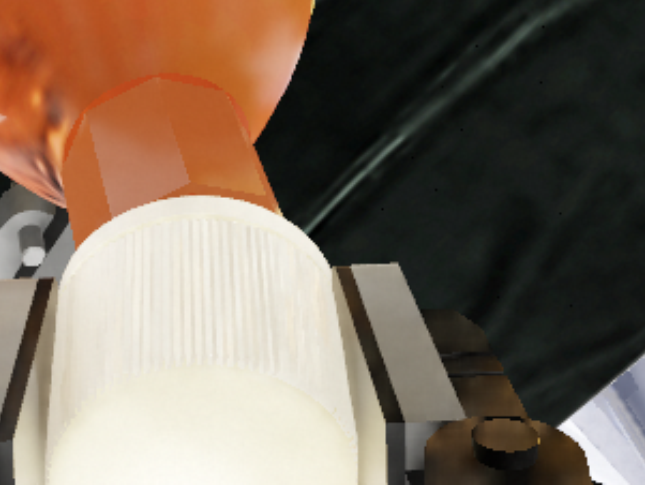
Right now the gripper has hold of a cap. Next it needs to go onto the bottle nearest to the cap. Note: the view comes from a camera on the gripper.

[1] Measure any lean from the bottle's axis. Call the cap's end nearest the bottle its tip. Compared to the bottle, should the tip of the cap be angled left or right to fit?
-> Left.
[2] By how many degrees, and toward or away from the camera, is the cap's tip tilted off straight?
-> 5 degrees, away from the camera.
